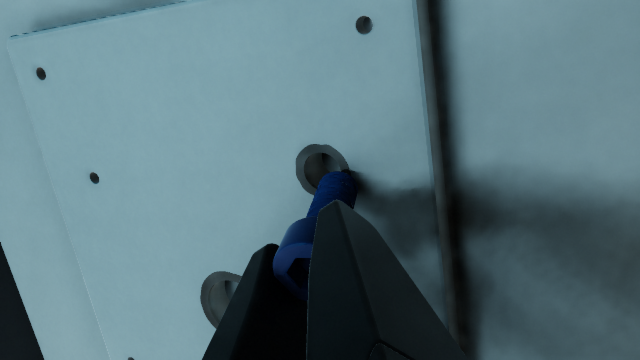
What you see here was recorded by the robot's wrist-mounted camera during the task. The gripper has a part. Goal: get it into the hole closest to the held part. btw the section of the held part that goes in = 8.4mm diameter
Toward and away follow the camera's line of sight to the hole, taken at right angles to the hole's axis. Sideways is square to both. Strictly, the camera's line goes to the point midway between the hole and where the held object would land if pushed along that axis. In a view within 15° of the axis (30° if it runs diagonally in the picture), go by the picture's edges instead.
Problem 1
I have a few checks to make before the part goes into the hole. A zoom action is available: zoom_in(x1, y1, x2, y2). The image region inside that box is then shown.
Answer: zoom_in(280, 120, 410, 250)
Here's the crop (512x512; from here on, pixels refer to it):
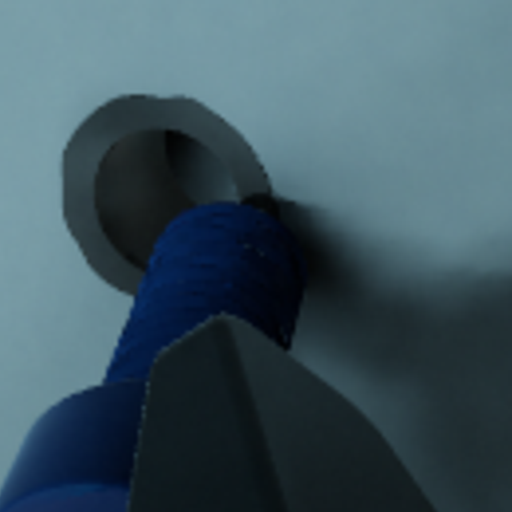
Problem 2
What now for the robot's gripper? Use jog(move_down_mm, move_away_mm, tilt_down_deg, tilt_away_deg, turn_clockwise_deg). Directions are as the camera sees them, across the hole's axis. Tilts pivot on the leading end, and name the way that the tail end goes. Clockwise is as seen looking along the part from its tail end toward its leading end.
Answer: jog(-4.8, 1.8, -14, 2, 0)
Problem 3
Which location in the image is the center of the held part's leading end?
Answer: (231, 264)
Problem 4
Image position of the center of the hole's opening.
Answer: (166, 204)
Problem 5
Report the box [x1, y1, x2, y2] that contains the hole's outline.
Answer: [93, 127, 241, 280]
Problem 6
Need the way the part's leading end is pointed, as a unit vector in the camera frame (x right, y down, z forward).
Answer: [0.21, -0.48, 0.85]
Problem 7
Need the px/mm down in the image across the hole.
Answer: 18.2
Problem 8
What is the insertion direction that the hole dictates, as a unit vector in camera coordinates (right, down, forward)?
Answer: [0.40, -0.34, 0.85]
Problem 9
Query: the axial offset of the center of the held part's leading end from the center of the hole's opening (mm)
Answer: 2 mm
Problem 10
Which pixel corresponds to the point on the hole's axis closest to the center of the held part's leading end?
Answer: (151, 216)
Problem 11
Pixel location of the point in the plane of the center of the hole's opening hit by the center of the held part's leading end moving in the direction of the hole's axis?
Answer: (244, 252)
